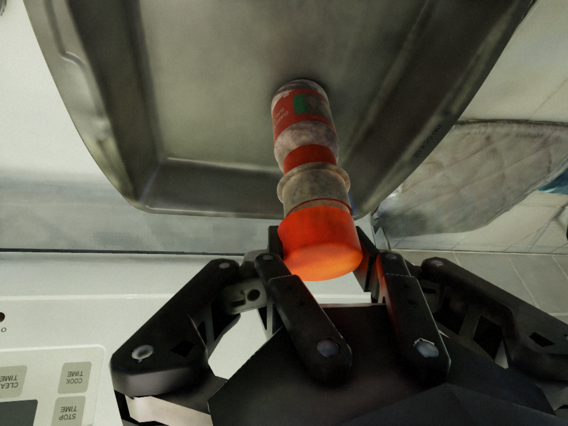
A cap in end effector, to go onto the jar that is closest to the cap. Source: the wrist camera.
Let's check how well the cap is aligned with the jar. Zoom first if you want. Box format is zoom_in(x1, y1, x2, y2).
zoom_in(250, 170, 390, 310)
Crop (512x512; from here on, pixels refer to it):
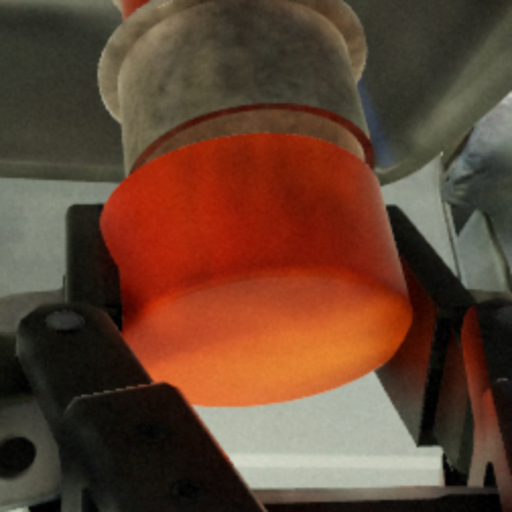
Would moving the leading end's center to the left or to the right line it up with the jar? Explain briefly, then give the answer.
Leading end at (239, 216), jar at (250, 181)
Gap along the axis ≈ 4.6 mm
Pushed straight on, it lands at (235, 192)
Its miss has a component of 17.0 px to the left
Scale that way ≈ 6.43 px/mm
Offset = 17.0 / 6.43 = 2.6 mm
So: right
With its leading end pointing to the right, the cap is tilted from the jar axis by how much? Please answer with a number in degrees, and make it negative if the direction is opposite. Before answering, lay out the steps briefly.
Leading end at (239, 216)
20 mm back along its center line: (257, 333)
If it were straight, that would be at (259, 333)
The difference has a component of 1.3 px to the left
At about 7.0 px/mm, that's 1.3 / 7.0 = 0.2 mm
Its tail end leans asin(0.2 / 20) = 1° that way, so its leading end points to the right
So: 1
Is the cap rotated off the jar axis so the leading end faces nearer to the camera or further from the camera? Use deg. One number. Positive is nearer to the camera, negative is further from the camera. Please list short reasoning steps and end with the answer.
If it were straight, the cap would be seen about 58° from end-on
It's seen about 58° from end-on
Its tail end leans 58 - 58 = 0°
So: 0
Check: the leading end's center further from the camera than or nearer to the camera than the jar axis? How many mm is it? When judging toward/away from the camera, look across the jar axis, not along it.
2.3 mm further
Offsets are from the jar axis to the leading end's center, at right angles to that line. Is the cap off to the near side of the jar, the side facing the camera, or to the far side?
far
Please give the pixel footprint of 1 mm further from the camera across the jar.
3.6
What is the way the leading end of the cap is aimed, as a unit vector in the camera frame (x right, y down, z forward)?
[-0.07, -0.80, 0.59]
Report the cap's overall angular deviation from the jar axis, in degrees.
1
